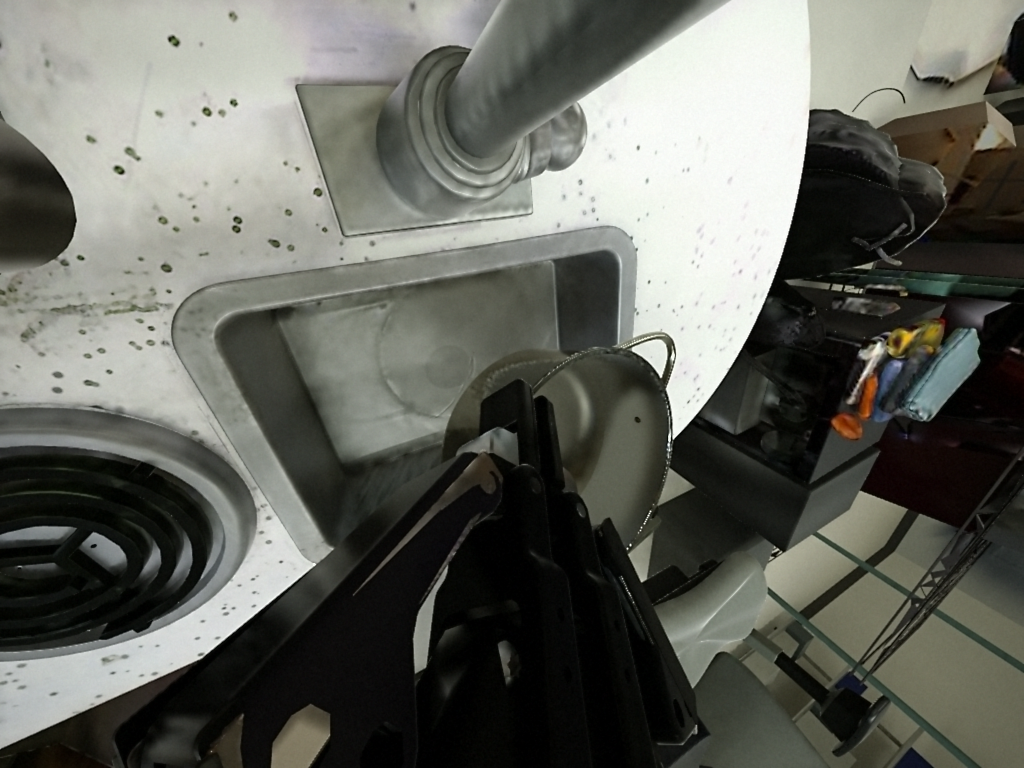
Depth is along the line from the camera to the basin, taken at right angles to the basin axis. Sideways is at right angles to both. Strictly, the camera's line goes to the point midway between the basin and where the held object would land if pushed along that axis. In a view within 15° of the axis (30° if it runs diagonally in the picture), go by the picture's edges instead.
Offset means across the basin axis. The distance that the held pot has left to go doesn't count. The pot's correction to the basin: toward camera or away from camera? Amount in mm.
Toward camera, 28 mm.

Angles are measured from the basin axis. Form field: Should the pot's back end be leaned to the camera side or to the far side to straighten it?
The back end should be leaned 3.3° to the far side.

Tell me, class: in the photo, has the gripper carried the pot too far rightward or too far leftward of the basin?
It has carried it too far rightward.

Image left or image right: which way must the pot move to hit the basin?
Image left

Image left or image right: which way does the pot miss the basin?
Image right

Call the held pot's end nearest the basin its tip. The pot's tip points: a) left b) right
a
